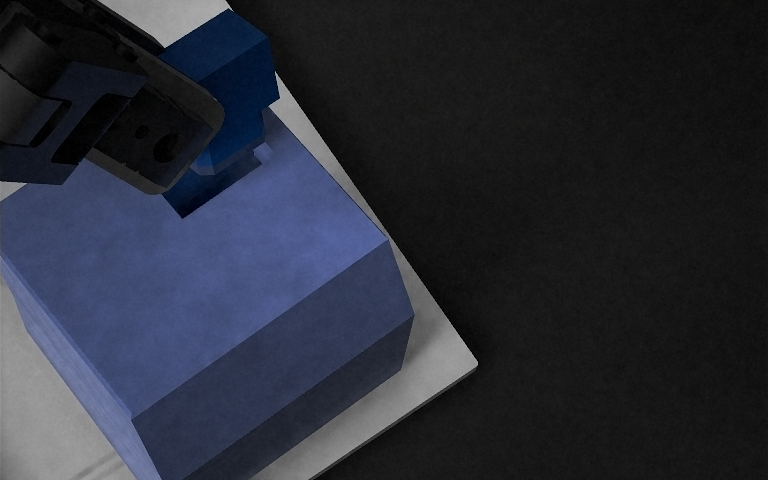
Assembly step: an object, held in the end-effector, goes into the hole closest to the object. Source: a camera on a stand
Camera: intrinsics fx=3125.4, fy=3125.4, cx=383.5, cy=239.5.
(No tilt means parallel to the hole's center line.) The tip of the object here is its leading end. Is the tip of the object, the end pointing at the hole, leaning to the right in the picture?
No

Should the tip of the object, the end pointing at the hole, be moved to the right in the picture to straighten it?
Yes

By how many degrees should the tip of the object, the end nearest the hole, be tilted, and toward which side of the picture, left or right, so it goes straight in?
7.4° to the right

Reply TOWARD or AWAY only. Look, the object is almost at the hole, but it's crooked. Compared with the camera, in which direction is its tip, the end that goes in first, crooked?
TOWARD

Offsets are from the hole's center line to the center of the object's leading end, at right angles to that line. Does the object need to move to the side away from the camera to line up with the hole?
Yes

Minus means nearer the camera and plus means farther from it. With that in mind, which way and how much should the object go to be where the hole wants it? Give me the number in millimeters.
+1.7 mm

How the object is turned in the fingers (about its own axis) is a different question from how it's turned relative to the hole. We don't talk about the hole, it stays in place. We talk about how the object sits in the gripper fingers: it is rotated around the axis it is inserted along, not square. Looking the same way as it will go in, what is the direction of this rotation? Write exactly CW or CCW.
CCW

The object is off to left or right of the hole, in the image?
Right

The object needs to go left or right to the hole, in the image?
Left

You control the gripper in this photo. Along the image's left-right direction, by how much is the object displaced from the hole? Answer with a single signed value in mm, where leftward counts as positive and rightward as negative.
-4.2 mm

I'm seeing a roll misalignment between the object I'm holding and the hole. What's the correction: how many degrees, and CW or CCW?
6.7° CW

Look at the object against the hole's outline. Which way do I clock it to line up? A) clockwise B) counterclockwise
A
